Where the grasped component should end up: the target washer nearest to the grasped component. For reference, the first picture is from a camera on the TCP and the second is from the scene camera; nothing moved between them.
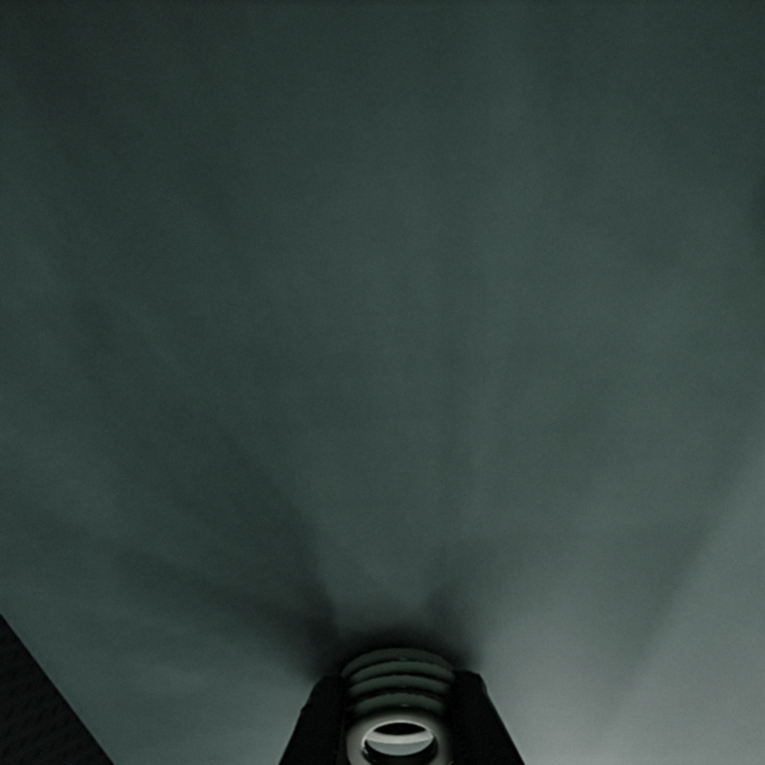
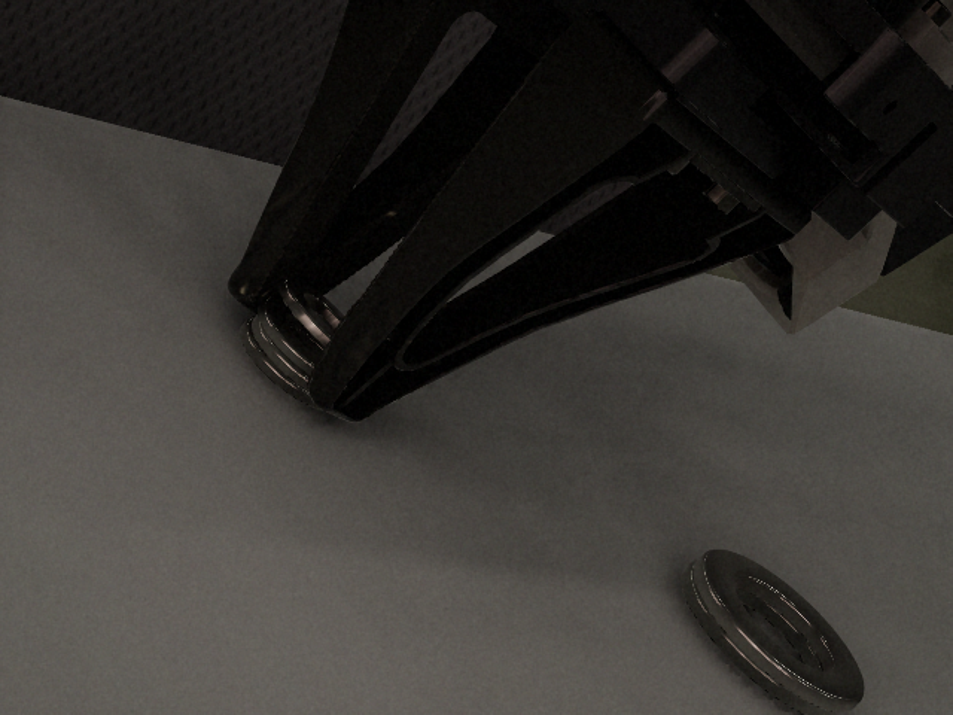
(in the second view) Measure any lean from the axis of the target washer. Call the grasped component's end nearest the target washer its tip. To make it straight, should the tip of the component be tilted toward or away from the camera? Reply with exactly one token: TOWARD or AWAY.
AWAY
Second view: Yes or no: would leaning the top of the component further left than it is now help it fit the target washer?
yes
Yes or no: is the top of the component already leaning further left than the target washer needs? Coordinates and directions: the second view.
no
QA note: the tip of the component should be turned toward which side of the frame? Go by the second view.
Right
